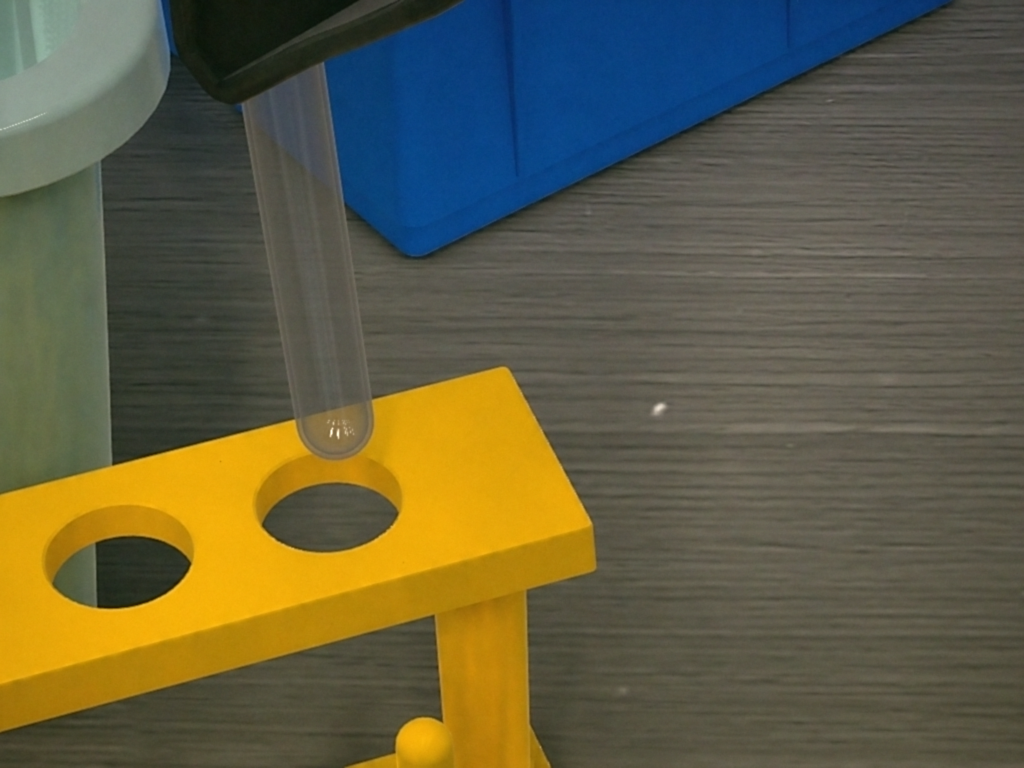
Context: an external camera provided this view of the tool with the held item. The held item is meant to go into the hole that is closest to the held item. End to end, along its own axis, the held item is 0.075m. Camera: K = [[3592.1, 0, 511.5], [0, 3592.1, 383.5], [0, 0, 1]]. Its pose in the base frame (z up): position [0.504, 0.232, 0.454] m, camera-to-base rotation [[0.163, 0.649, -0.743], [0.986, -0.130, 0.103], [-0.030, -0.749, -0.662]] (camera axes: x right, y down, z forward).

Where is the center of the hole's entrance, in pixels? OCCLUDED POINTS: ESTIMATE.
[328, 499]

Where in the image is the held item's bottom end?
[339, 451]

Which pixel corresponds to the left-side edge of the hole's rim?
[254, 506]

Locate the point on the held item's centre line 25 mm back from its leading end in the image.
[318, 317]

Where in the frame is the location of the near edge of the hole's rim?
[333, 550]

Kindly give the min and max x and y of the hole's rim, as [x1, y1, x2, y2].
[255, 449, 402, 551]

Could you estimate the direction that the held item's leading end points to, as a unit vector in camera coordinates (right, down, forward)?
[0.09, 0.78, 0.62]

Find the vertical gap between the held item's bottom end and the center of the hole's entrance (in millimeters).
4.6

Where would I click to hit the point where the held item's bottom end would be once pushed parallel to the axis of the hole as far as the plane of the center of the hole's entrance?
[341, 474]

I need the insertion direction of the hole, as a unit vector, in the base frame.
[0.00, 0.00, -1.00]

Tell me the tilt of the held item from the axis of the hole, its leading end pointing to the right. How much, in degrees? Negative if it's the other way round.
+3

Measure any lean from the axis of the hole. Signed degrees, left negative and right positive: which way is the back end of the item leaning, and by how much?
-3°

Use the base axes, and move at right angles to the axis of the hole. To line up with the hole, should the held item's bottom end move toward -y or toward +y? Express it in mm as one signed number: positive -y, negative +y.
+2.6

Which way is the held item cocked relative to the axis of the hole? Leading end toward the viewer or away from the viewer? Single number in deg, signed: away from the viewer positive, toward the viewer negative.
-3

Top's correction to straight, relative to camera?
3° toward the camera.

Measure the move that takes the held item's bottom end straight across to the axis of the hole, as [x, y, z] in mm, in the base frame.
[5.0, -2.6, 0.0]

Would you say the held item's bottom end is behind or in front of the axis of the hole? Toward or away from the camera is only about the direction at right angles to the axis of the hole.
Behind

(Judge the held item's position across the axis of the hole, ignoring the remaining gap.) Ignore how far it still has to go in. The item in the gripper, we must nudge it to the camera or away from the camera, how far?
To the camera, 5.1 mm.
